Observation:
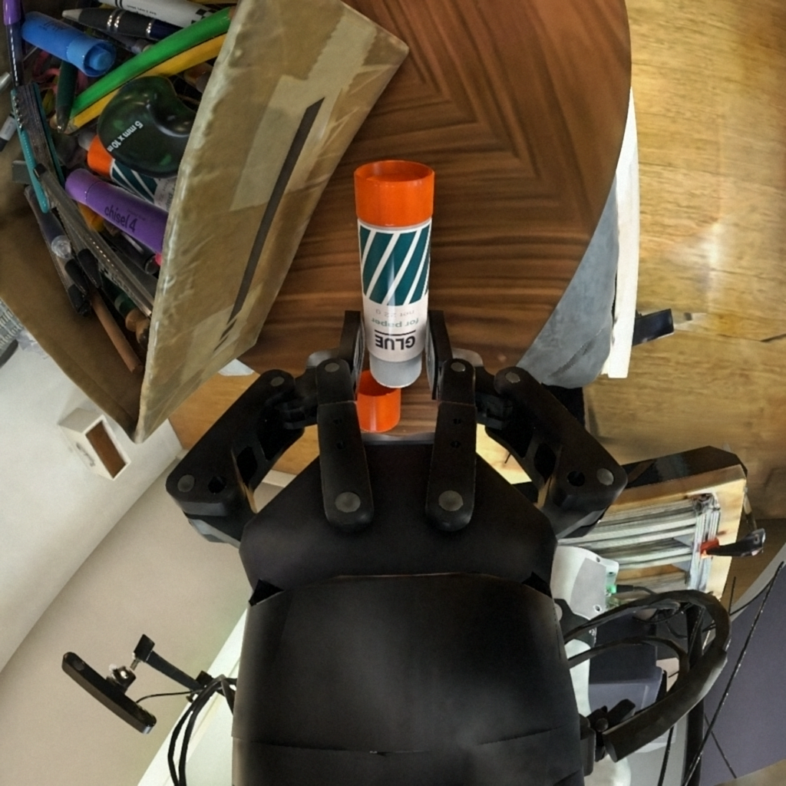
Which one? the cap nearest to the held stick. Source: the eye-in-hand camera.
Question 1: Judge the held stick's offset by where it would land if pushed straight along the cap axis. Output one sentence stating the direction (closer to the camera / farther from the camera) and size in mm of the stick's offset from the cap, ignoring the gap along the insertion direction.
The stick is 17.2 mm closer to the camera.
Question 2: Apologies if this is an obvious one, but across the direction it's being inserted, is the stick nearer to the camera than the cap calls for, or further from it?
nearer
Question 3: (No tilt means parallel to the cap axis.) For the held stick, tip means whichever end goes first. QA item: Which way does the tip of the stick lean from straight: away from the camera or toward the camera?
The tip leans 13° away from the camera.
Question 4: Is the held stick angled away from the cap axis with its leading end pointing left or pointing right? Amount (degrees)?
right, 1°
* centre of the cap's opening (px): (375, 382)
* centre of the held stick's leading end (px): (395, 372)
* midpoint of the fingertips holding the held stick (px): (395, 328)
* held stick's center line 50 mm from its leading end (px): (394, 284)
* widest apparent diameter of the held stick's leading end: 46 px
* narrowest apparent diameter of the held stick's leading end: 33 px
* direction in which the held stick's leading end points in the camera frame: [0.01, 0.67, 0.75]
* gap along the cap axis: 0.0172 m
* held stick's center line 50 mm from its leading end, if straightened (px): (396, 273)
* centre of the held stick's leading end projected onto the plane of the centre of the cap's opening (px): (395, 400)
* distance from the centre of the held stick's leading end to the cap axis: 0.0201 m
